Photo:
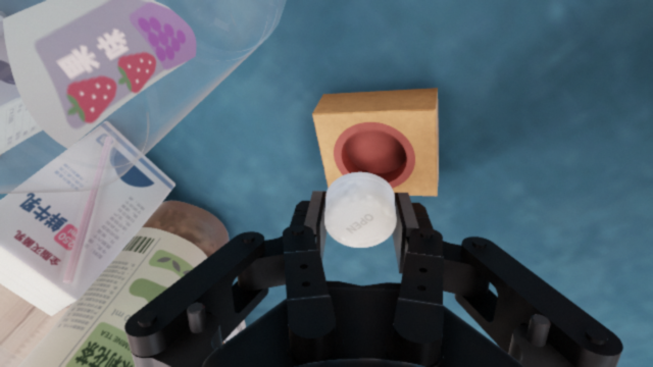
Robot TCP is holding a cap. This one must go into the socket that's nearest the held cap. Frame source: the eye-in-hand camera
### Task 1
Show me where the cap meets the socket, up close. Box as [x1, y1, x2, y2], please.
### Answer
[270, 40, 450, 220]
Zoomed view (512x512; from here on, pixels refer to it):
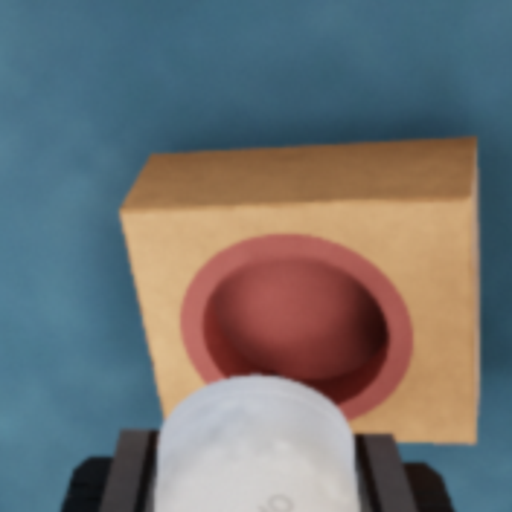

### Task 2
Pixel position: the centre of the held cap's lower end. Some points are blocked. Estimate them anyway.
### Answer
[255, 454]

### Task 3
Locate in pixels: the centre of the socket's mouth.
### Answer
[293, 336]

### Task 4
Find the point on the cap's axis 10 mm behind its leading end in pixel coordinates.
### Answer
[255, 493]

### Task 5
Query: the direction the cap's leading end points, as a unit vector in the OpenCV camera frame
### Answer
[0.06, -0.60, 0.80]

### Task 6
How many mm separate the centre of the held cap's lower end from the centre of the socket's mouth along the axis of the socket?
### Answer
27.2 mm

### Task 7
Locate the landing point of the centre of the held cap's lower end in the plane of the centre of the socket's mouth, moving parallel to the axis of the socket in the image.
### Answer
[282, 361]

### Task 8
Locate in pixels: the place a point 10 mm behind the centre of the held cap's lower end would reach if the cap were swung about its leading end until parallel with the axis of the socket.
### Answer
[243, 493]

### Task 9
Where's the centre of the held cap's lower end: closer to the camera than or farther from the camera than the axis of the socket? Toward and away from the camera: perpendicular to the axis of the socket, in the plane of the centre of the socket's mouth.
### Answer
Farther

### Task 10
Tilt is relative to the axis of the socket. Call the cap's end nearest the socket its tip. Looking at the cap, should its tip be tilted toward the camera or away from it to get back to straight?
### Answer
toward
